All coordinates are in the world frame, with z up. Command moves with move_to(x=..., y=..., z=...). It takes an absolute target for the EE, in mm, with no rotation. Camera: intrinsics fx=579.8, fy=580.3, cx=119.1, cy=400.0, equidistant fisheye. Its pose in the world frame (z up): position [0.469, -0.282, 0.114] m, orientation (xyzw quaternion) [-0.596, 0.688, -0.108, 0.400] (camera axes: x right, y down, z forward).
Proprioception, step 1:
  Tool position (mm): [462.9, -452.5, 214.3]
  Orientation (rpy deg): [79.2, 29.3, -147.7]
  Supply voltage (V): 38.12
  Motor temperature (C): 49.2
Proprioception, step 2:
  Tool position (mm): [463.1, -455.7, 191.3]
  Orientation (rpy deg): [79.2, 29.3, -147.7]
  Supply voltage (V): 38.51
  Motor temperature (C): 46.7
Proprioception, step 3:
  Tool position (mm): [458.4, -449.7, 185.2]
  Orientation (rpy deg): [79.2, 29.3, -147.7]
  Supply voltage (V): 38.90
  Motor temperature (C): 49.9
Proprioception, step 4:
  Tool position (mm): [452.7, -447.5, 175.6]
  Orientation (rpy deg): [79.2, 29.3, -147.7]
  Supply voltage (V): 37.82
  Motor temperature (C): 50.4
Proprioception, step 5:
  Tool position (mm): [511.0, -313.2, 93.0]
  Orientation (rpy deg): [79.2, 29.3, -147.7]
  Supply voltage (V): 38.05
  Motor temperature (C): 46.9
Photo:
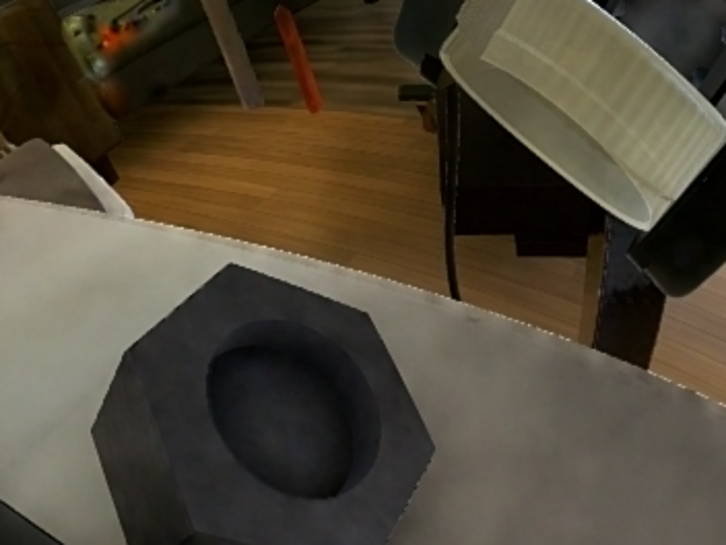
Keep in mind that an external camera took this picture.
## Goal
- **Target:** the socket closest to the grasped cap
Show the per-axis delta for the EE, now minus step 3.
[52.6, 136.5, -92.2]

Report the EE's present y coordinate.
-313.2

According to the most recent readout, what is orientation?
[79.2, 29.3, -147.7]

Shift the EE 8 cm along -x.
move_to(x=431.0, y=-313.2, z=93.0)
